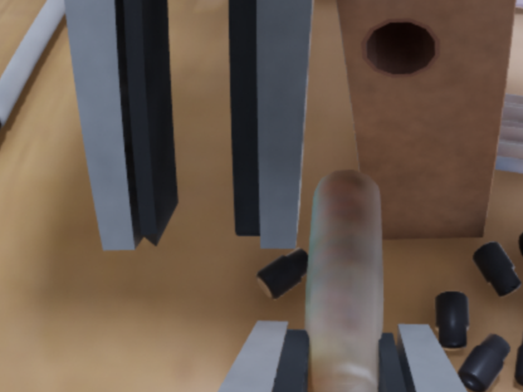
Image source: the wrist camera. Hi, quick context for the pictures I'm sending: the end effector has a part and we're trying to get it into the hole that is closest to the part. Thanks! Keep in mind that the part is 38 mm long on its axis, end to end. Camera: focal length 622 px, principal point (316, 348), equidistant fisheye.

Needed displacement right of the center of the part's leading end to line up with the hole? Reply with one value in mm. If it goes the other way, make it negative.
+9.5
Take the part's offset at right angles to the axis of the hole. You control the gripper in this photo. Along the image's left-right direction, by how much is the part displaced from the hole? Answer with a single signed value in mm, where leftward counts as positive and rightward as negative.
+9.5 mm
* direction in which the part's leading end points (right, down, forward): [0.05, -0.81, 0.58]
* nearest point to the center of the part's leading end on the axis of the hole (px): (408, 157)
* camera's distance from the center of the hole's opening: 11.3 cm
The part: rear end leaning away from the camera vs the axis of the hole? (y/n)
no
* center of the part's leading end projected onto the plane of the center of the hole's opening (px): (348, 82)
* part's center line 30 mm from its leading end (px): (343, 341)
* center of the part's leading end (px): (347, 190)
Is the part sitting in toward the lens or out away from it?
out
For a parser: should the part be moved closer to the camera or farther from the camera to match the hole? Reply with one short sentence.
It should be moved closer to the camera.
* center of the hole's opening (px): (400, 49)
